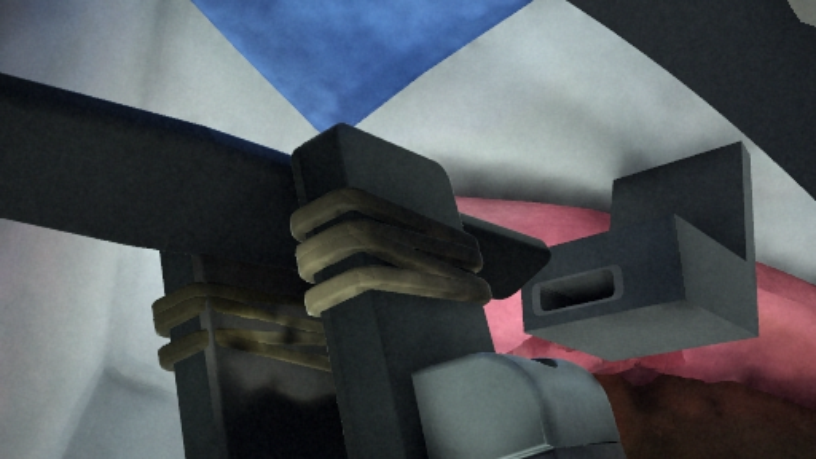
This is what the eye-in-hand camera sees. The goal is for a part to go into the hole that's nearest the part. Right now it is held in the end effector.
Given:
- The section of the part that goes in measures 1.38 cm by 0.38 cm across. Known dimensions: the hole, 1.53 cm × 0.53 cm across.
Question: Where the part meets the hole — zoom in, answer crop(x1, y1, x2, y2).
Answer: crop(440, 160, 680, 400)
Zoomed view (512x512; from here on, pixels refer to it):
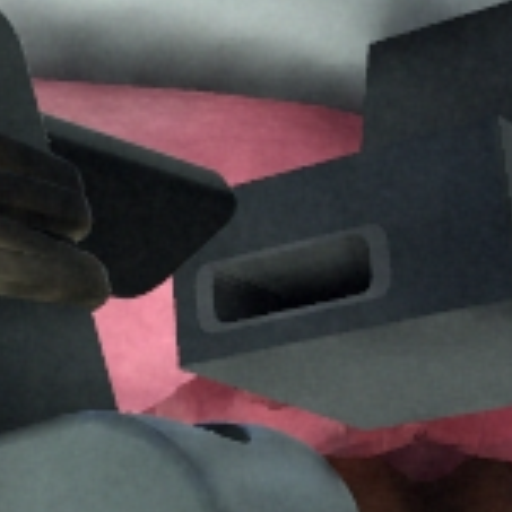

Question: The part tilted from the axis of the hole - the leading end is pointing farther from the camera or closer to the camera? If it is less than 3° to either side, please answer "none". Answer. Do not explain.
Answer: Farther

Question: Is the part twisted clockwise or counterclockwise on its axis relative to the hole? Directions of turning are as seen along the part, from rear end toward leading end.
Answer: Counterclockwise
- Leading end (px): [188, 238]
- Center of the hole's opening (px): [289, 279]
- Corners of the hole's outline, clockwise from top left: [210, 268], [367, 231], [373, 291], [215, 326]
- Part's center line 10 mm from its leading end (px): [122, 222]
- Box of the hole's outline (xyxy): [210, 231, 373, 326]
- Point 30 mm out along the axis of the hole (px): [88, 194]
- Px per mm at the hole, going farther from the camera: 10.1
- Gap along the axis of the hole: 15 mm
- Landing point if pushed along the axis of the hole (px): [283, 279]
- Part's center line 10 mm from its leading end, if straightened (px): [118, 208]
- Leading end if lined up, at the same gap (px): [194, 239]
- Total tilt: 7°
